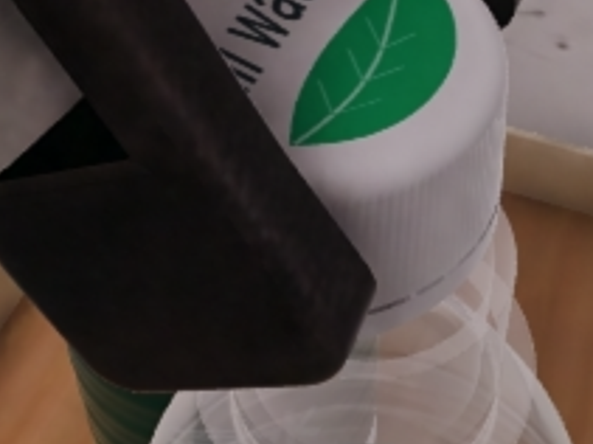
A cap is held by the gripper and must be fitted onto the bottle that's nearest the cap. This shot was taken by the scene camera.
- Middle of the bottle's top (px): (368, 247)
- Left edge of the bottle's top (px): (217, 249)
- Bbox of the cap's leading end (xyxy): [106, 57, 497, 349]
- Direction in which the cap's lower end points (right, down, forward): [-0.04, 0.76, 0.64]
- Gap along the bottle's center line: 5.2 mm
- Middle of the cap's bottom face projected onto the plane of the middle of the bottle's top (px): (305, 224)

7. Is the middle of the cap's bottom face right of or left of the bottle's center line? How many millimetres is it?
5.4 mm left

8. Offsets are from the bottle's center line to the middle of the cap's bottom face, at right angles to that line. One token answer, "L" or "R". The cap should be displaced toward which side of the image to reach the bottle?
R

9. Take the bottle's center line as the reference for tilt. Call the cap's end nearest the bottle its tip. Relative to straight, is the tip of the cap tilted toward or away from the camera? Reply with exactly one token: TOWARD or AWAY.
TOWARD

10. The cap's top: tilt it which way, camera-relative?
Toward the camera.

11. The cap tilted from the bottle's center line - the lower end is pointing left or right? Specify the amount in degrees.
1 degree left

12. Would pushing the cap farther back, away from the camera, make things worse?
Yes

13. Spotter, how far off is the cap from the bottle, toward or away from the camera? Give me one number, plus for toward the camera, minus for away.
-2.5 mm
